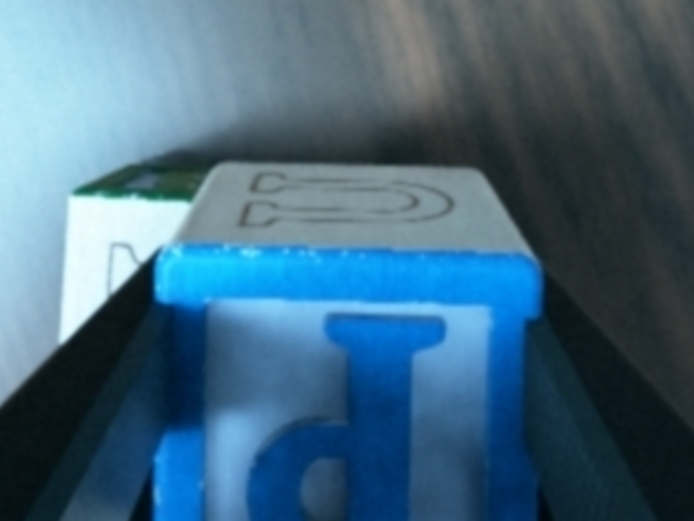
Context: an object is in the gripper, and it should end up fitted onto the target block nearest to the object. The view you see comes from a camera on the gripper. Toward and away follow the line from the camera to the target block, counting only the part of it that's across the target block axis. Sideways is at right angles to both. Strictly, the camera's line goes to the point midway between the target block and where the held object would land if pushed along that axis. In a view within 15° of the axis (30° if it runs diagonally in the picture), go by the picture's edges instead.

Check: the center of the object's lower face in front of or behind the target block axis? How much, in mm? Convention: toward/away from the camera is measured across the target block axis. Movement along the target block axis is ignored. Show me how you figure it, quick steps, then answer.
Leading end at (345, 298), target block at (182, 323)
Gap along the axis ≈ 7.7 mm
Pushed straight on, it lands at (345, 282)
Its miss has a component of 97.7 px toward the viewer
Scale that way ≈ 8.47 px/mm
Offset = 97.7 / 8.47 = 11.5 mm
Answer: in front, 11.5 mm
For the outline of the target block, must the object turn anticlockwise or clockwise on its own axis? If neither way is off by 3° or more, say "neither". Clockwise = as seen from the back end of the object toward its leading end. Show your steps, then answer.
Across its leading end, its midline runs from (209, 294) to (483, 302)
Matched to the target block, that would run from (209, 291) to (483, 306)
So it's rolled about 1° anticlockwise
Answer: neither
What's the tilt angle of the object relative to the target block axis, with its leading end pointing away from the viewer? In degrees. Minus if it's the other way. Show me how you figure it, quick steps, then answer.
If it were straight, the object would be seen about 14° from end-on
It's seen about 21° from end-on
Its back end leans 21 - 14 = 7° away from the viewer, so its leading end points toward the viewer
Answer: -7
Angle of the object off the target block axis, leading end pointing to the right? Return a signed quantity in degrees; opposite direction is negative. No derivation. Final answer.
-2
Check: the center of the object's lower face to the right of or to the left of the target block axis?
right
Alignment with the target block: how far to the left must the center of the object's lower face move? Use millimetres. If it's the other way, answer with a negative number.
16.7
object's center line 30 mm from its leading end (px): (344, 440)
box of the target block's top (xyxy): [50, 188, 313, 463]
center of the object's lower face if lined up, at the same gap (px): (169, 343)
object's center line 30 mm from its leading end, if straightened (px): (343, 396)
